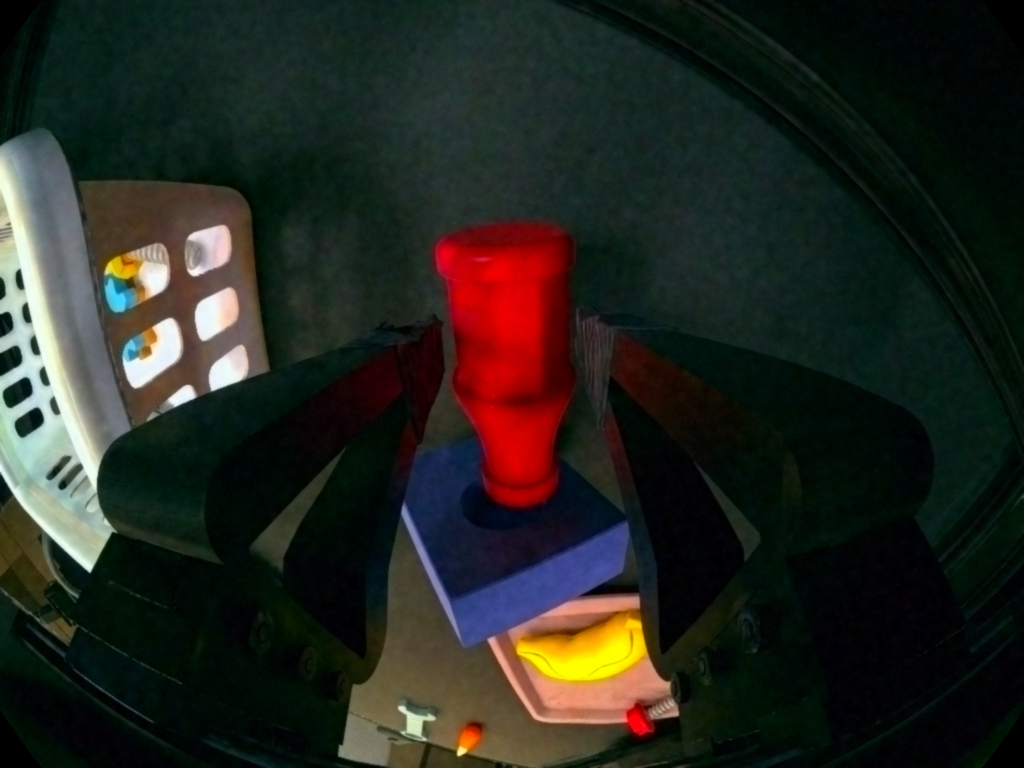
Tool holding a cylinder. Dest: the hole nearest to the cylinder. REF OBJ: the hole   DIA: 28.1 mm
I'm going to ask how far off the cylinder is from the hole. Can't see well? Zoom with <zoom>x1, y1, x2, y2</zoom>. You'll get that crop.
<zoom>290, 170, 700, 580</zoom>
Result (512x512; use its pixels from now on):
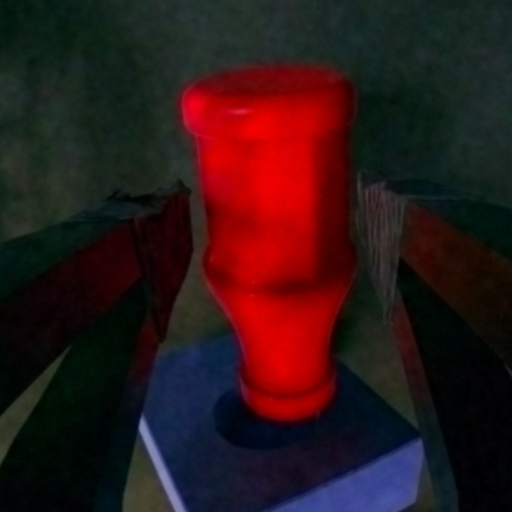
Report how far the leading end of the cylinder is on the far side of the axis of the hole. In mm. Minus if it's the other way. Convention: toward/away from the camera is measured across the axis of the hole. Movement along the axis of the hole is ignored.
0
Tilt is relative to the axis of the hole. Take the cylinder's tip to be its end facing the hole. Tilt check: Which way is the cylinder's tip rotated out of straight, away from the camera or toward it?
The tip is rotated 5° away from the camera.
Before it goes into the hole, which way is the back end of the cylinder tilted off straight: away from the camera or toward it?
The back end is tilted 5° toward the camera.
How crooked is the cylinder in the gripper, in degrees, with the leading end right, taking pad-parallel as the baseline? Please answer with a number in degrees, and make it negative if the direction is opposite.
1
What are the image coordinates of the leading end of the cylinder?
(288, 389)
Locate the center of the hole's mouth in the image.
(265, 411)
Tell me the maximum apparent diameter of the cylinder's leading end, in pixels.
92 px
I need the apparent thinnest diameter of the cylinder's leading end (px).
64 px
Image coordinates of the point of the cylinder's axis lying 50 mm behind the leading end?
(276, 205)
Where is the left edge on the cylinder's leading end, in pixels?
(242, 393)
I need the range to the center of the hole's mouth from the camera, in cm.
13.7 cm
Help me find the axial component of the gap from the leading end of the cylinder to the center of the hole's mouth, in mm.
7 mm
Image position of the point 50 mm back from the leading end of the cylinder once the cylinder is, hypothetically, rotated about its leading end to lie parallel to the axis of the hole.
(275, 197)
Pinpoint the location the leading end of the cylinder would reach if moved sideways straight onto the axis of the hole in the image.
(263, 390)
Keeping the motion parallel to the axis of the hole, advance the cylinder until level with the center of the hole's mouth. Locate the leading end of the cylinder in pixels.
(290, 410)
